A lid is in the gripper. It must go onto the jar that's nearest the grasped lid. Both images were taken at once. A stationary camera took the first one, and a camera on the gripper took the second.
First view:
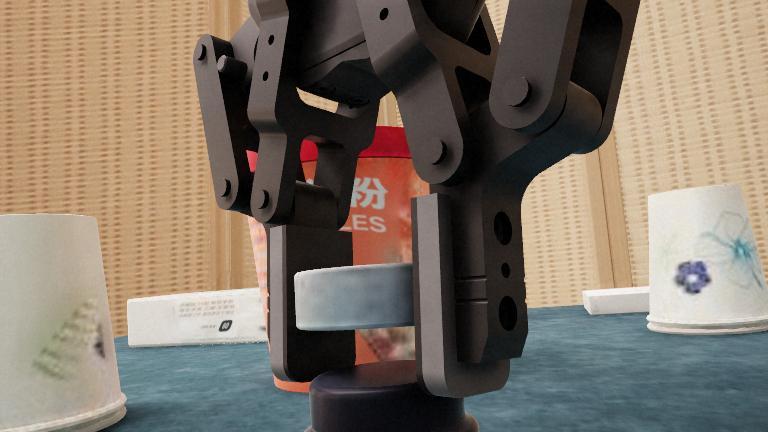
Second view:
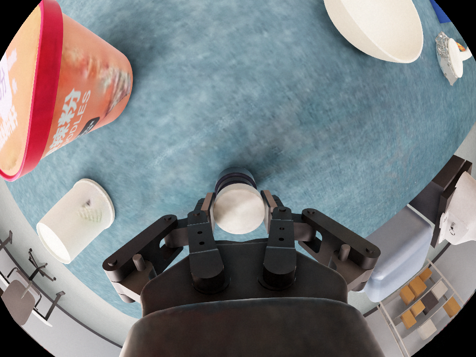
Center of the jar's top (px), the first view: [384, 372]
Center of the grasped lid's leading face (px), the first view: [385, 322]
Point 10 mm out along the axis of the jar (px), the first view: [380, 327]
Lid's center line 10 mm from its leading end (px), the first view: [382, 278]
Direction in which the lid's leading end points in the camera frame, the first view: [0.06, 0.99, -0.13]
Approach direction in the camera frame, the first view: [0.08, 0.99, -0.09]
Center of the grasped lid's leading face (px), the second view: [238, 205]
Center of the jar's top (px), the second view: [236, 199]
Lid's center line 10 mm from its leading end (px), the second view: [239, 212]
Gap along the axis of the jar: 11.1 mm
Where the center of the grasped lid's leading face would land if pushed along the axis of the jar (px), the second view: [238, 199]
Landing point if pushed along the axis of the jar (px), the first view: [389, 372]
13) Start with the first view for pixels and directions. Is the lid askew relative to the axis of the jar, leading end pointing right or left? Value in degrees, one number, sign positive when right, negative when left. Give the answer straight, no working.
-1
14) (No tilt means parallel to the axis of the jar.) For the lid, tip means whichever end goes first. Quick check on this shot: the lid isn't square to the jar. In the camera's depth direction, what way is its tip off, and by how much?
Toward the camera, 3°
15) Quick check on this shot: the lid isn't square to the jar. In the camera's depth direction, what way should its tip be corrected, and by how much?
Away from the camera, 3°
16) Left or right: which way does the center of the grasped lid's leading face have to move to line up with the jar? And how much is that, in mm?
Left, 1.1 mm
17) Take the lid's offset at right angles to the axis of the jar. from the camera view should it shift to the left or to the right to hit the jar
to the left
